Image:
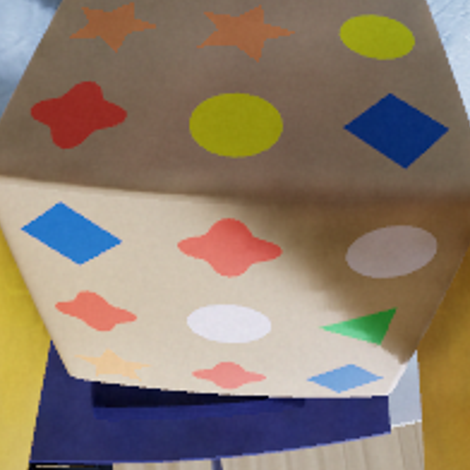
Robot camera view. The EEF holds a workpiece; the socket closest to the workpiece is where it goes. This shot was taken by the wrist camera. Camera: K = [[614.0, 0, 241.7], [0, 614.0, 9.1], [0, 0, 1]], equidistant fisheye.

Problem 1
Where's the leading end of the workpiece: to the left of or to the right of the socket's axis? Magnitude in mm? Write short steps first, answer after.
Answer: Leading end at (237, 266), socket at (198, 315)
Gap along the axis ≈ 56.8 mm
Pushed straight in, it lands at (185, 289)
Its miss has a component of 13.1 px to the left
Scale that way ≈ 3.52 px/mm
Offset = 13.1 / 3.52 = 3.7 mm
So: Left, 3.7 mm

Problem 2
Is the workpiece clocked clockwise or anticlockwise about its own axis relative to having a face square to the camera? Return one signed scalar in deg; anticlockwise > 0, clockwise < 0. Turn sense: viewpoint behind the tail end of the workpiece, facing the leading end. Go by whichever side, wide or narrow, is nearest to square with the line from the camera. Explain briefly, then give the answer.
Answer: Across its leading end, its midline runs from (97, 255) to (379, 269)
Square to the camera, that would run from (97, 258) to (378, 265)
So it's rolled about 2° clockwise
So: -2

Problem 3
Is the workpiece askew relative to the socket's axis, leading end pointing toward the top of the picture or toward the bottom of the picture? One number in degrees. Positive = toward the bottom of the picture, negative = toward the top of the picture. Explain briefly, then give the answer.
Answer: Leading end at (237, 266)
50 mm back along its center line: (242, 66)
If it were straight, that would be at (343, 216)
The difference has a component of 160.1 px toward the top of the picture
At about 7.25 px/mm, that's 160.1 / 7.25 = 22.1 mm
Its tail end leans asin(22.1 / 50) = 26° that way, so its leading end points toward the bottom of the picture
So: 26

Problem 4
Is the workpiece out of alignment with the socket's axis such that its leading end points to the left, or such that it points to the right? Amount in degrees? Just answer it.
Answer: Right, 13 degrees

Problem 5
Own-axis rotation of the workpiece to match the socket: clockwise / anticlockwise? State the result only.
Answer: Anticlockwise

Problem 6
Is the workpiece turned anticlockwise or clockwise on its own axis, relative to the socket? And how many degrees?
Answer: Clockwise, 10 degrees

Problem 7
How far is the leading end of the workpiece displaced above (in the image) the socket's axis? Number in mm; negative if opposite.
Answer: 7.4

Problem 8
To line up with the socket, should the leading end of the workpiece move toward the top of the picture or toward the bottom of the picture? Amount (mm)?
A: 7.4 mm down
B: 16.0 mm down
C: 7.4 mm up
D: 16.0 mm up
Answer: A

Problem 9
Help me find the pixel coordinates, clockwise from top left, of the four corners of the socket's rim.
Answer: (90, 210), (291, 213), (306, 408), (92, 420)

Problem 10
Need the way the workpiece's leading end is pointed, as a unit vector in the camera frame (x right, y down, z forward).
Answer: [-0.02, 0.84, 0.54]

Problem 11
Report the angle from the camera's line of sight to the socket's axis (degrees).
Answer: 12 degrees

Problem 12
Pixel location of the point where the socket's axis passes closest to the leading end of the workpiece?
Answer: (256, 303)
